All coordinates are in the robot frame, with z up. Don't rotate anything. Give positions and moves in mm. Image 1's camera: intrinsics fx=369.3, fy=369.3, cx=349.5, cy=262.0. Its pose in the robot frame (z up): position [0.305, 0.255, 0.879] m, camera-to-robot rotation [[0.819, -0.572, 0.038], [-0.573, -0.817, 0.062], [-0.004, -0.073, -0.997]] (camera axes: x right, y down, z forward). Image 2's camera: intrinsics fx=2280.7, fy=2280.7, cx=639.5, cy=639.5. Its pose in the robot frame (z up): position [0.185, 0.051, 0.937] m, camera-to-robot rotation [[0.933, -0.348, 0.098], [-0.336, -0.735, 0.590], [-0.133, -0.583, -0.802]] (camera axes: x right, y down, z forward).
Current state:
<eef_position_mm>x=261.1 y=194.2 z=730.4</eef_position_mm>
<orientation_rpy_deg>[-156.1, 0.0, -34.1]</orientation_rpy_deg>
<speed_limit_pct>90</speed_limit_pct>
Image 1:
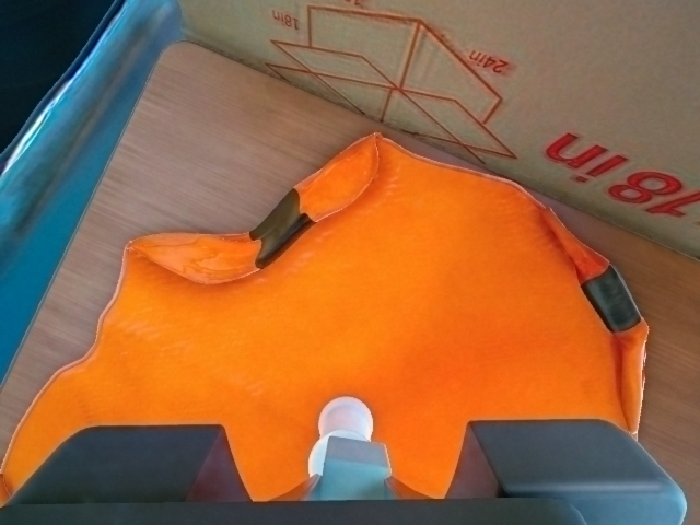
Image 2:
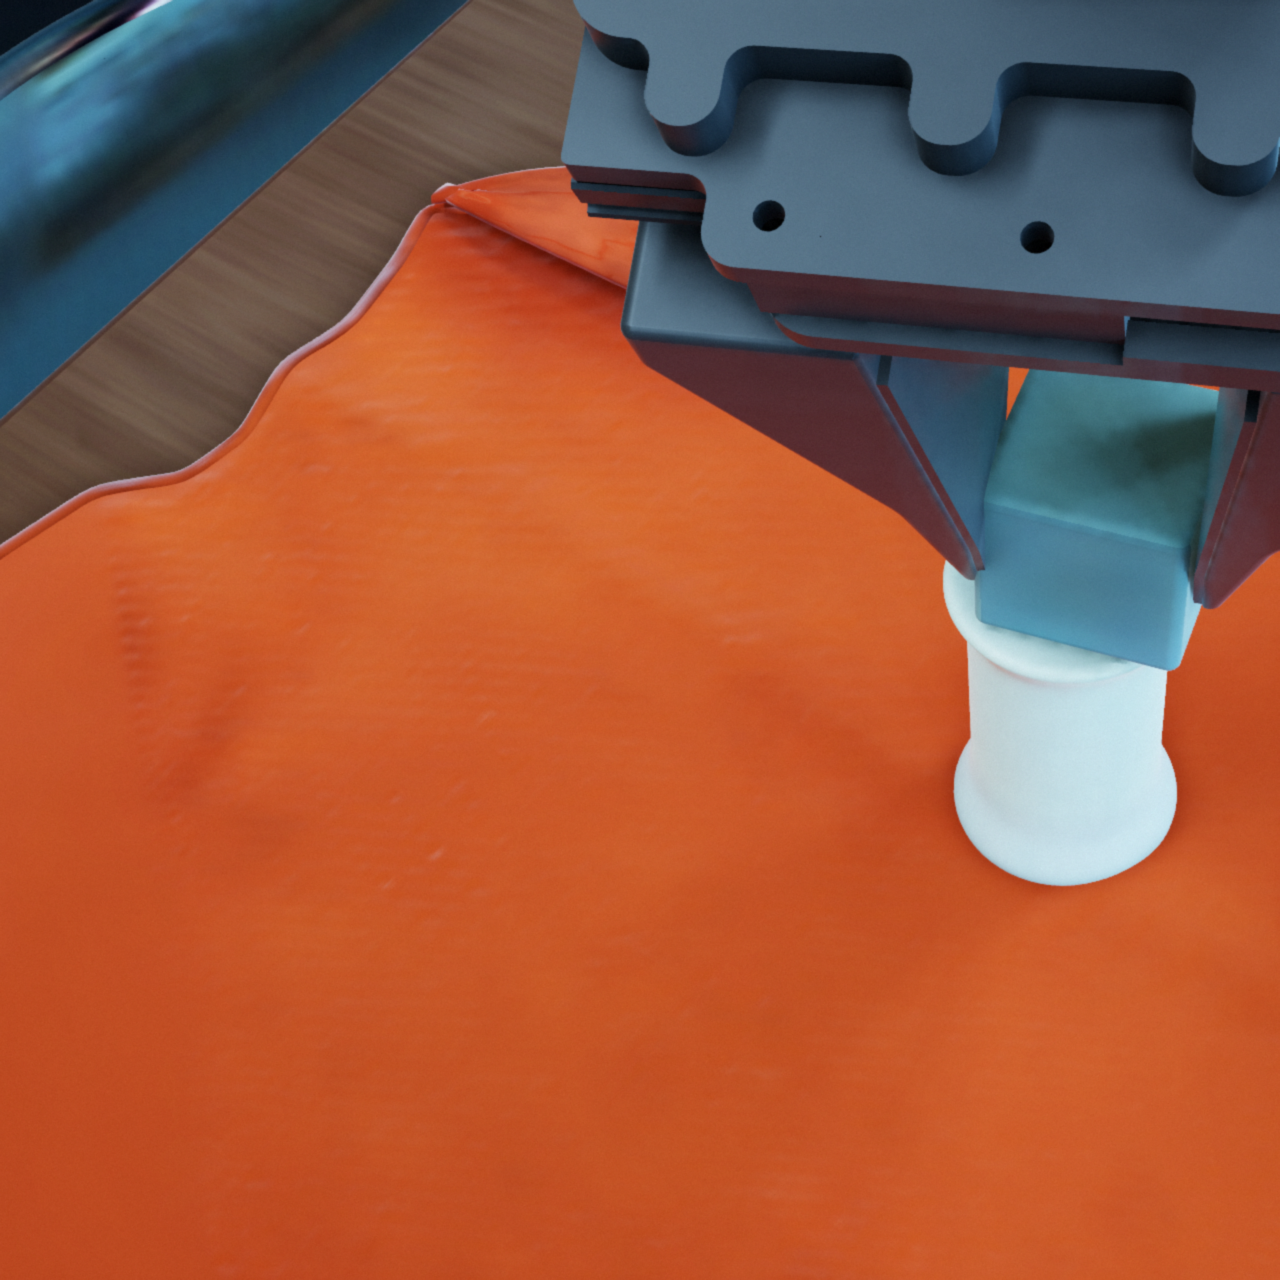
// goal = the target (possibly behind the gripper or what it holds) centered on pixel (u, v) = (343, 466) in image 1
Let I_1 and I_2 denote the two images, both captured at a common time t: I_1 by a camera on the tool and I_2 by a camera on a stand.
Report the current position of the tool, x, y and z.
x=261.1 y=194.2 z=730.4
